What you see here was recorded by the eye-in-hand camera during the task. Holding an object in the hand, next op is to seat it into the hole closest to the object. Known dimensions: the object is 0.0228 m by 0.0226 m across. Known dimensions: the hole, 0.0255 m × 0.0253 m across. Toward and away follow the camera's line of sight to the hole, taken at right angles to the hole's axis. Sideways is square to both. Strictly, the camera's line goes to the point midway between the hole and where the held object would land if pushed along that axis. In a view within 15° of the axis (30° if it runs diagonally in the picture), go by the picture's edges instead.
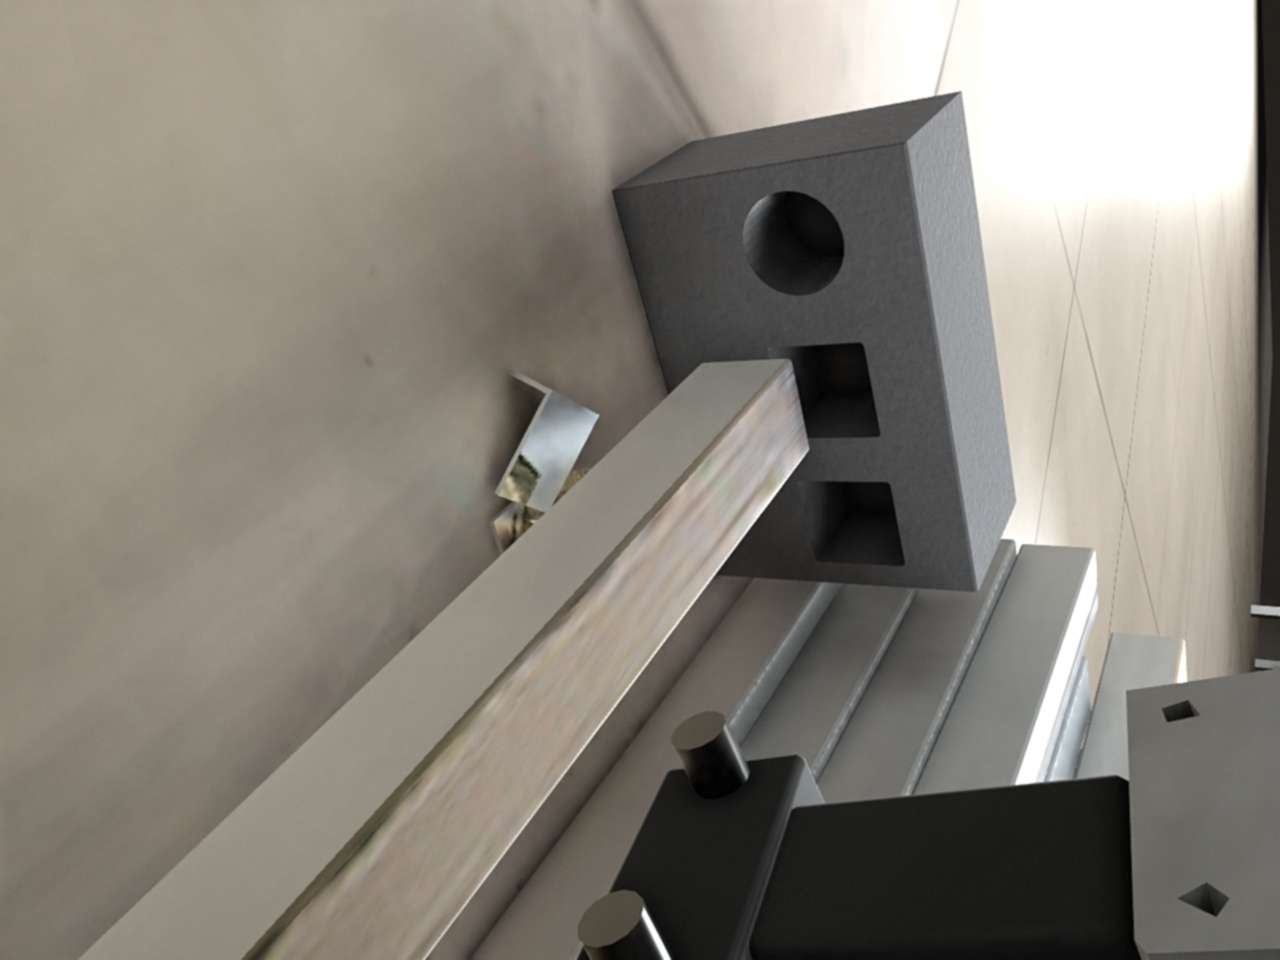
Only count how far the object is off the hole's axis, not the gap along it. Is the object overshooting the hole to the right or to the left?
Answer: left
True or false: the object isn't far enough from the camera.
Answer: True
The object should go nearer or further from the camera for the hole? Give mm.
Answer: Further, 3.8 mm.
